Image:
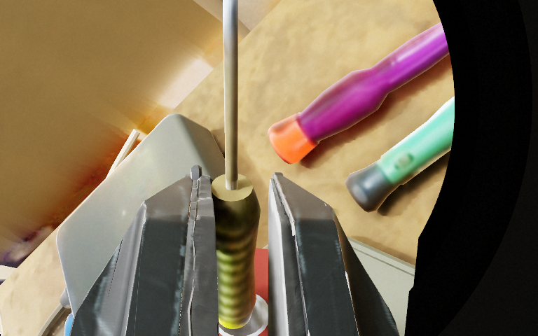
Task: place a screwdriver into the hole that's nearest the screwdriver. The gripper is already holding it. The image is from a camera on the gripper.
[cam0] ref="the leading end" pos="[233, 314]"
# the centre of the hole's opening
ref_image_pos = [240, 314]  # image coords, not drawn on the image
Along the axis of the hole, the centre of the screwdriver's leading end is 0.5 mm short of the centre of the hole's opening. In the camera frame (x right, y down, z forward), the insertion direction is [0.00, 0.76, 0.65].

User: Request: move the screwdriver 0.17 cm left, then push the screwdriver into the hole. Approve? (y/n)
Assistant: No. That move goes the wrong way. Shift the screwdriver 0.17 cm right. Then slide it straight in.
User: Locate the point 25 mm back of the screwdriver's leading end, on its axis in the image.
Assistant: [232, 241]
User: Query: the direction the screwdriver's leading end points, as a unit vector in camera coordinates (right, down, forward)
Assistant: [-0.03, 0.76, 0.65]
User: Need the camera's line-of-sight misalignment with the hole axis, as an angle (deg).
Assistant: 35.6
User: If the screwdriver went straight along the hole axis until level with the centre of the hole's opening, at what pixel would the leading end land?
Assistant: [233, 315]
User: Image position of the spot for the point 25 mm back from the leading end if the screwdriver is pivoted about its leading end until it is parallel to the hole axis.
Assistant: [228, 241]
